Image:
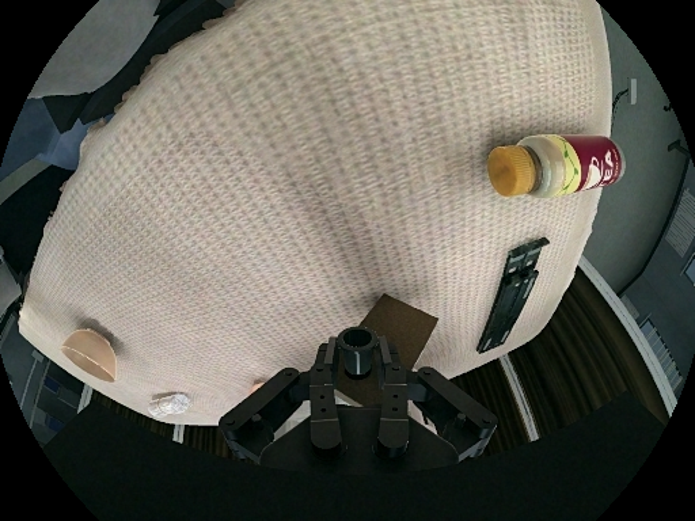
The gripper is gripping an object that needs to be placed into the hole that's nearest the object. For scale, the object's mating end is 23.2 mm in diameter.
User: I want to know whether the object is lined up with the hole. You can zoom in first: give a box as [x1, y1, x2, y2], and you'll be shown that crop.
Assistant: [290, 290, 430, 430]
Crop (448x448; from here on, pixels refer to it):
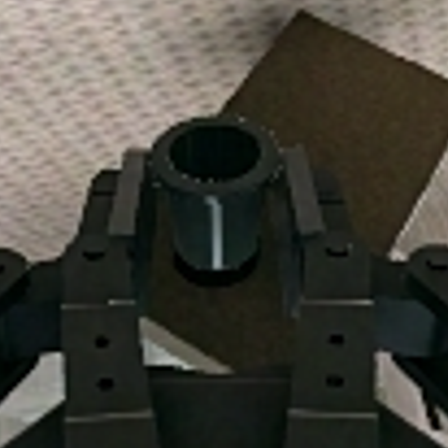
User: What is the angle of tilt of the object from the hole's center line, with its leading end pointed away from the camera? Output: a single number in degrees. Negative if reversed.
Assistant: -20
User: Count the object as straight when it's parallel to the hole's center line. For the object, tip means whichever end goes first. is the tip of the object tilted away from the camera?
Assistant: no
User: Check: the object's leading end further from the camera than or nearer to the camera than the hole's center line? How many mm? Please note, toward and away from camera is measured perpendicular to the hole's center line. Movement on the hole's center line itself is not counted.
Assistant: nearer, 5.8 mm
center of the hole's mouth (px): [215, 245]
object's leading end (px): [216, 244]
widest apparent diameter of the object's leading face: 82 px
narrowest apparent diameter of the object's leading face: 57 px
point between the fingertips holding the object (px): [214, 196]
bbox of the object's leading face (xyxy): [175, 216, 257, 273]
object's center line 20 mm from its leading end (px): [215, 185]
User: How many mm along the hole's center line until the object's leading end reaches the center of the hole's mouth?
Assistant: Can't tell exactly from this far: probably 2 to 24 mm. A closer look would help.
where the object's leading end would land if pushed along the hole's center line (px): [216, 265]
